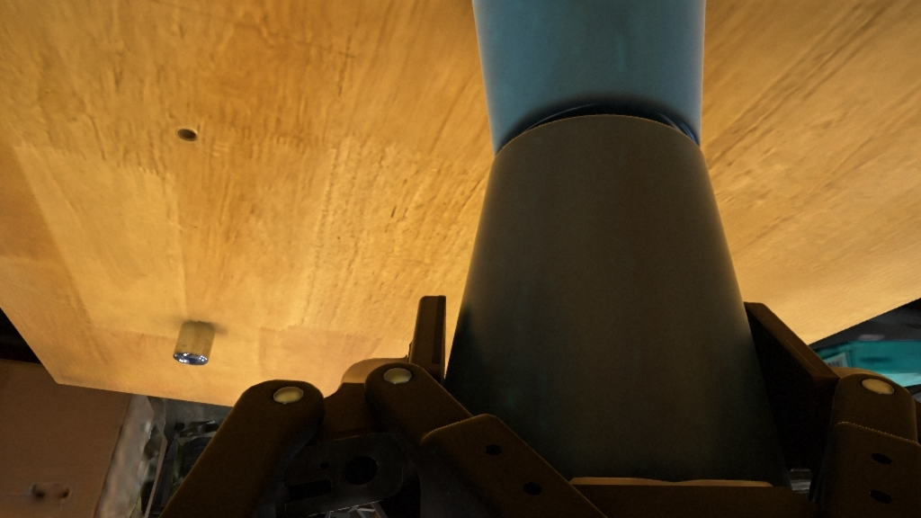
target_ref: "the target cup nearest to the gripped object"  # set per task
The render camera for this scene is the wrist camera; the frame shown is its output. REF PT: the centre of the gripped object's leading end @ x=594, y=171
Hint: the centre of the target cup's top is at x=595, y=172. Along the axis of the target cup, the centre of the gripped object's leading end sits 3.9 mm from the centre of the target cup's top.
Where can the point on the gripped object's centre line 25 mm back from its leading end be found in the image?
x=595, y=258
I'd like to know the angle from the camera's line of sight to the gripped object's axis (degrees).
60
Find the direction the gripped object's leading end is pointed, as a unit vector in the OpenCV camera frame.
[0.06, -0.93, 0.37]
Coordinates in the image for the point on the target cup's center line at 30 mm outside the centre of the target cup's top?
x=600, y=269
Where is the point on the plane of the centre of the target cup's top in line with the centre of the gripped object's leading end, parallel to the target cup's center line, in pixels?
x=593, y=159
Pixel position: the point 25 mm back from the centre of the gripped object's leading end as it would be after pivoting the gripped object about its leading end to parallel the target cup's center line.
x=598, y=254
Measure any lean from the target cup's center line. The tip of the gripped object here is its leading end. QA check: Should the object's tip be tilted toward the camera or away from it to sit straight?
The tip should be tilted 6° away from the camera.
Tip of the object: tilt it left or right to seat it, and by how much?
Left by 2°
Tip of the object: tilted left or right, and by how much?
Right by 2°
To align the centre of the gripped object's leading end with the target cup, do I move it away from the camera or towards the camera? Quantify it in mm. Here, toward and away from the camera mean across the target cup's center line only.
6.1 mm away
